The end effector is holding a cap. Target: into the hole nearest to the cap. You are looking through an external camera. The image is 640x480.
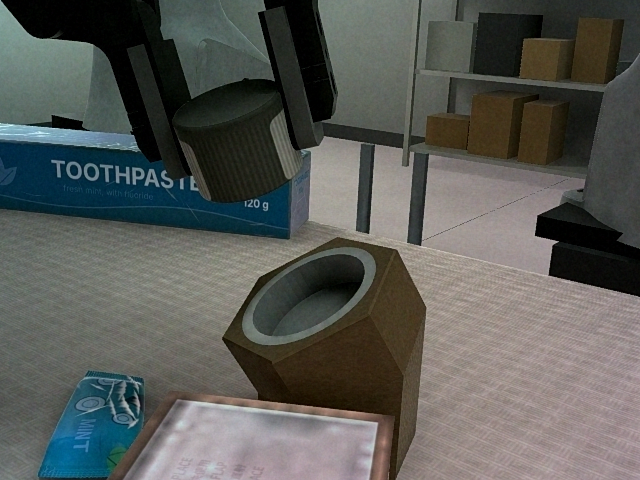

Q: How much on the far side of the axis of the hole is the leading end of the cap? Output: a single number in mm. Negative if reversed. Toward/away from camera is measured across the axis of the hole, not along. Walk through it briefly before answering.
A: Leading end at x=251, y=175, hole at x=307, y=293
Gap along the axis ≈ 33.6 mm
Pushed straight in, it lands at x=305, y=267
Its miss has a component of 23.3 px further from the camera
Scale that way ≈ 1.57 px/mm
Offset = 23.3 / 1.57 = 14.8 mm
So: +14.8

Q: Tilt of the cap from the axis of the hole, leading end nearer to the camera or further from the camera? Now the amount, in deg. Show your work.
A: Leading end at x=251, y=175
20 mm back along its center line: x=228, y=111
If it were straight, that would be at x=216, y=114
The difference has a component of 1.9 px nearer to the camera
At about 0.89 px/mm, that's 1.9 / 0.89 = 2.1 mm
Its back end leans asin(2.1 / 20) = 6° that way, so its leading end points further from the camera
So: further, 6 degrees

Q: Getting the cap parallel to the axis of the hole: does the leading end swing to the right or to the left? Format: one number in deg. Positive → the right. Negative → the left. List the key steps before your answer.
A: Leading end at x=251, y=175
20 mm back along its center line: x=228, y=111
If it were straight, that would be at x=216, y=114
The difference has a component of 12.6 px to the right
At about 3.7 px/mm, that's 12.6 / 3.7 = 3.4 mm
Its back end leans asin(3.4 / 20) = 10° that way, so its leading end points to the left
So: +10
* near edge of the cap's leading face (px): x=263, y=197
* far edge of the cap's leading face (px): x=241, y=156
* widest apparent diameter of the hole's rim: 125 px
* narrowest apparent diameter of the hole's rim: 60 px
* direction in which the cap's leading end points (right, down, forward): [0.26, 0.82, 0.51]
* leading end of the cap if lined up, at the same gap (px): x=250, y=196
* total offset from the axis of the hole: 15.1 mm
